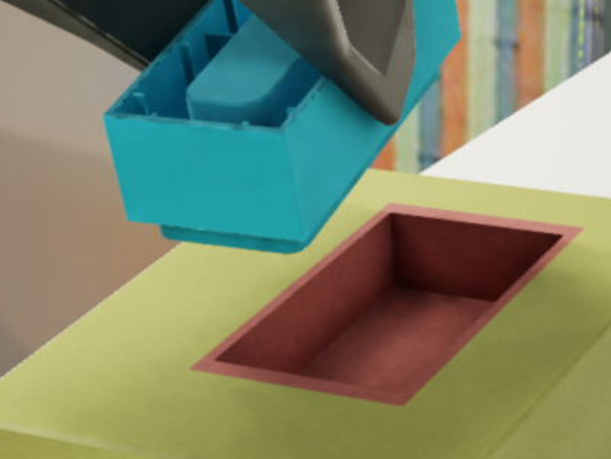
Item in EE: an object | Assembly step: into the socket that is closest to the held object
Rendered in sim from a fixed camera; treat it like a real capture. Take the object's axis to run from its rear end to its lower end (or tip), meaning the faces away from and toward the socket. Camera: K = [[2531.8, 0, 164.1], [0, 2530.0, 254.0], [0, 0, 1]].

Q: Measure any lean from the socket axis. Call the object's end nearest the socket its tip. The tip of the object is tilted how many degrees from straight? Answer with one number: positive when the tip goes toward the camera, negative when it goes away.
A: -10°
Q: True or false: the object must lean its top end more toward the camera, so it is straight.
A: False
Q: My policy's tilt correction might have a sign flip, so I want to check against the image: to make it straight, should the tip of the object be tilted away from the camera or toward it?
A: The tip should be tilted toward the camera.
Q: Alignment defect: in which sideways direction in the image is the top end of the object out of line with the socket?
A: Left
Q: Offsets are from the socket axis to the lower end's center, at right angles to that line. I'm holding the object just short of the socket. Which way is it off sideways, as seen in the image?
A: Left.
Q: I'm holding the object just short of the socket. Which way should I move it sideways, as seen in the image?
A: Right.
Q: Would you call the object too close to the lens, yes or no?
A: No
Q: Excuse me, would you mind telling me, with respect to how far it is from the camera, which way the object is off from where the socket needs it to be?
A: Too far from the camera
